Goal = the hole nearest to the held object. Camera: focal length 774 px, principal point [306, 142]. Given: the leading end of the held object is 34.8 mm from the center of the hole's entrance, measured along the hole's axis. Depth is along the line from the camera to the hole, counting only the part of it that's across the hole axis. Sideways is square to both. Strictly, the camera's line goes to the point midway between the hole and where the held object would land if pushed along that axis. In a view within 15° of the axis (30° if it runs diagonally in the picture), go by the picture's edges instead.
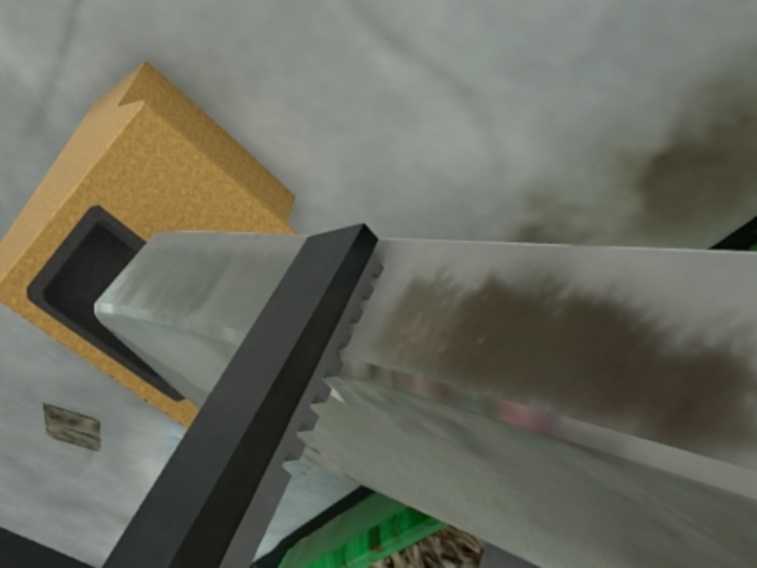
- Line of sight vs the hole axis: 20°
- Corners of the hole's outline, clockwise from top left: [100, 216], [228, 314], [175, 393], [37, 297]
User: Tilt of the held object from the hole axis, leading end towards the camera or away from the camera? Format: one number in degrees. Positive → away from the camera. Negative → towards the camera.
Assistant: -2
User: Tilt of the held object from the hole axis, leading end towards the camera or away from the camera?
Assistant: Towards
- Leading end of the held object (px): [179, 326]
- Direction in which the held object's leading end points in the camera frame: [-0.55, 0.08, 0.83]
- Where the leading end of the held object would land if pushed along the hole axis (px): [138, 306]
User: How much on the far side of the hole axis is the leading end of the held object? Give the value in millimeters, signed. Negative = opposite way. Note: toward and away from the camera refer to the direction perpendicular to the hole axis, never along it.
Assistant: 0
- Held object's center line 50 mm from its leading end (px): [276, 353]
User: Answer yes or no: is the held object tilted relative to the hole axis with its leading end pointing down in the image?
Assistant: Yes
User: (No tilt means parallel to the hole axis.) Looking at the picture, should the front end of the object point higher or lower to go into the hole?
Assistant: higher
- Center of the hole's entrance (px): [138, 306]
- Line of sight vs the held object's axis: 25°
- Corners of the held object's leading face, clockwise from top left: [158, 239], [256, 334], [200, 411], [92, 316]
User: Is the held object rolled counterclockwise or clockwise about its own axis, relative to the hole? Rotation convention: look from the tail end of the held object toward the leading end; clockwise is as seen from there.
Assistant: Clockwise
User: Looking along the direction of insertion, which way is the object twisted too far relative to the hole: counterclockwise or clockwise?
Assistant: clockwise
